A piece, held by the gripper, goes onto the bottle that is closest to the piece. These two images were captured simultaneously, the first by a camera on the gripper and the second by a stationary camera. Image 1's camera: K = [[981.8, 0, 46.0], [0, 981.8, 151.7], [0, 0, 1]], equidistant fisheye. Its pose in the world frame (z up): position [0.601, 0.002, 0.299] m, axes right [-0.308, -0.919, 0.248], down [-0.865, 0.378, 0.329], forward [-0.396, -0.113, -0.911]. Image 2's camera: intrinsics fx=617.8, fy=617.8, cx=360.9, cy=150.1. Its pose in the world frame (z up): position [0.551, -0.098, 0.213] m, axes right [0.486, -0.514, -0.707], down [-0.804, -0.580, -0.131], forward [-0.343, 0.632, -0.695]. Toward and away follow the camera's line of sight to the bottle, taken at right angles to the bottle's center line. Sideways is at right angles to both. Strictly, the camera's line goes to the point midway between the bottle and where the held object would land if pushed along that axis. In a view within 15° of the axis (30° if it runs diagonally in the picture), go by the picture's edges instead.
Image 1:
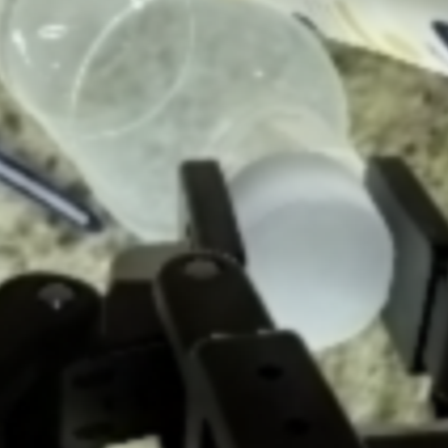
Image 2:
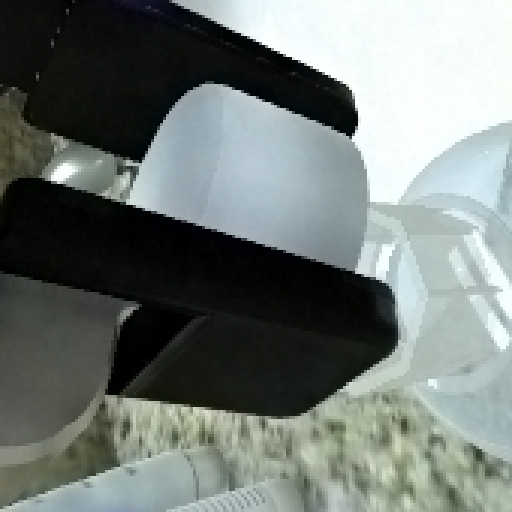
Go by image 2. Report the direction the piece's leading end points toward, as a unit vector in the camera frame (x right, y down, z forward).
[0.80, 0.33, 0.51]
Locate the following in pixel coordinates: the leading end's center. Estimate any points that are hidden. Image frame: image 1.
(290, 226)
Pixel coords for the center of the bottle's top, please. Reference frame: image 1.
(321, 206)
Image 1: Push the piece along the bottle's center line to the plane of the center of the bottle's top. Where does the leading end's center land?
(279, 217)
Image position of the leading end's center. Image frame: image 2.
(300, 239)
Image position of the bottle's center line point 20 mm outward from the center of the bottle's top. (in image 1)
(380, 252)
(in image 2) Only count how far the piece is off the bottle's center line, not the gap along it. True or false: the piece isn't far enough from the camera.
False
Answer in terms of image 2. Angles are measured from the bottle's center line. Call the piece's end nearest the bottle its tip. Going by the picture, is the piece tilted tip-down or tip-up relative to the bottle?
tip-down
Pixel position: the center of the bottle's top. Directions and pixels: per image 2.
(351, 295)
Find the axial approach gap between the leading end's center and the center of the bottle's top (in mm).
4
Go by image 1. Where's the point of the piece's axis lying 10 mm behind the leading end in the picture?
(301, 253)
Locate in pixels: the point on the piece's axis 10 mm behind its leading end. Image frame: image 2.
(229, 217)
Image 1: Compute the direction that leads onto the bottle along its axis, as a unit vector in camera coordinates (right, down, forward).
[-0.25, -0.33, 0.91]
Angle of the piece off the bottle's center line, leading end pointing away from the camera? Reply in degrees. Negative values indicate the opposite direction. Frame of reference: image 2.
-10
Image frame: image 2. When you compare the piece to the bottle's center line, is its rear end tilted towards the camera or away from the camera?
away
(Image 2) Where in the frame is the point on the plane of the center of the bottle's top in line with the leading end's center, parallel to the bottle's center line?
(325, 240)
